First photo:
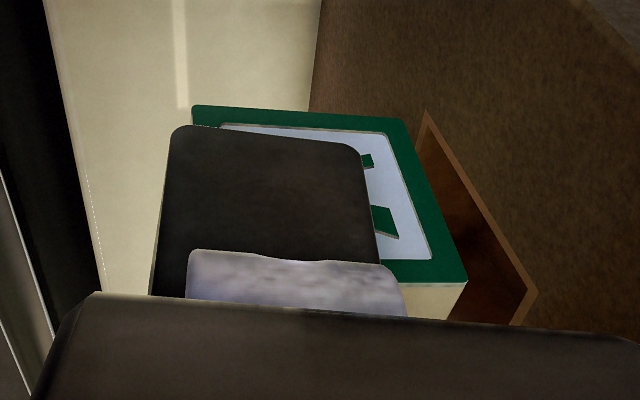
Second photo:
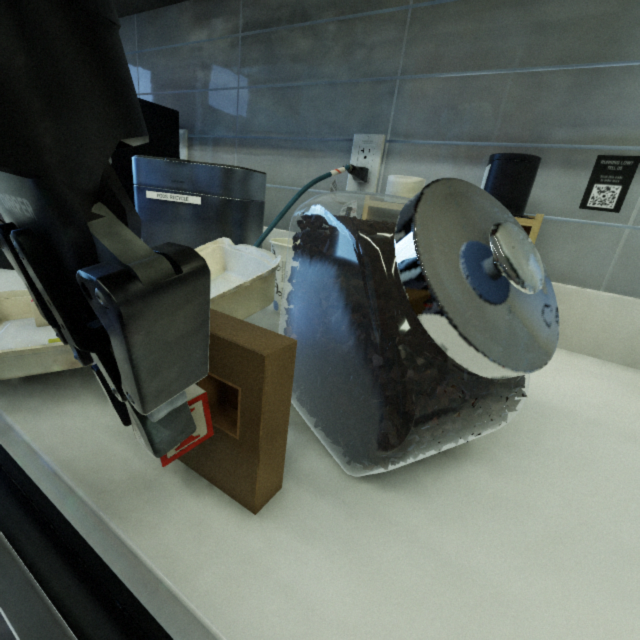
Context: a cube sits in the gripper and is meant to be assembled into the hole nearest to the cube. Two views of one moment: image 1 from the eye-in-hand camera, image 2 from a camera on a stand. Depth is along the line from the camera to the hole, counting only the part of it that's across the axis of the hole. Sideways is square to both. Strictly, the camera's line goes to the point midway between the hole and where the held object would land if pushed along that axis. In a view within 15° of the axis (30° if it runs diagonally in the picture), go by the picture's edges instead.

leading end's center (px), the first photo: (398,266)
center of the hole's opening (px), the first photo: (446,267)
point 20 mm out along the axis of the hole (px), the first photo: (323,293)
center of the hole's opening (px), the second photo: (218,402)
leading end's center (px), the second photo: (195,402)
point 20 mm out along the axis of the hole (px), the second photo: (188,419)
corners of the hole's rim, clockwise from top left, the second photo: (199,370), (238,389), (236,436), (199,414)
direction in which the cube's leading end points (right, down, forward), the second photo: [0.64, -0.32, 0.70]
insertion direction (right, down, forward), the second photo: [0.52, -0.22, 0.82]
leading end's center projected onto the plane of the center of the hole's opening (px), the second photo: (210,394)
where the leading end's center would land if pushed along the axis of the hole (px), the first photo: (464,253)

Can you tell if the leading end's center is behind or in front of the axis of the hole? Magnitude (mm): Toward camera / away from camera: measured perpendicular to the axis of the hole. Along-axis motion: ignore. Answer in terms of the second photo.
3 mm behind

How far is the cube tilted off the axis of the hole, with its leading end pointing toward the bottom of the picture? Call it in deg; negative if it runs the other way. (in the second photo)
-1

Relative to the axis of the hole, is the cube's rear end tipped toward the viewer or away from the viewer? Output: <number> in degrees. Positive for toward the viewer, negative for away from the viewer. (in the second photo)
-11

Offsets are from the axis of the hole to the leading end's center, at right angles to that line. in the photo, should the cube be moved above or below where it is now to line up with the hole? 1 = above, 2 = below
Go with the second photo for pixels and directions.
2

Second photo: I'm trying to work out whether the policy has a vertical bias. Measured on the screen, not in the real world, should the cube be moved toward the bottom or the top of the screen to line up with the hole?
Bottom
